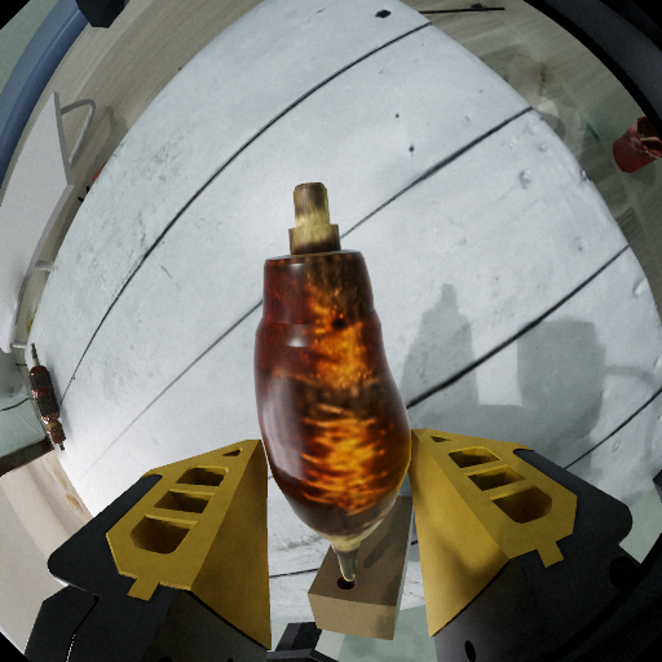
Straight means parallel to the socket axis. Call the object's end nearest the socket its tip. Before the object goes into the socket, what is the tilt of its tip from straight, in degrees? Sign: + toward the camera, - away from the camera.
-10°
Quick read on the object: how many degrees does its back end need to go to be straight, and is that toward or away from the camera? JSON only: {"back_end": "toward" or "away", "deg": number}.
{"back_end": "away", "deg": 10}
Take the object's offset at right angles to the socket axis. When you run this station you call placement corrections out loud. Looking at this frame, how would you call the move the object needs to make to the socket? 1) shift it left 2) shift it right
1
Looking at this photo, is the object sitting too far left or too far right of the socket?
It's sitting too far right.
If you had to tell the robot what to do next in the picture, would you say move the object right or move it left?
I'd say move it left.
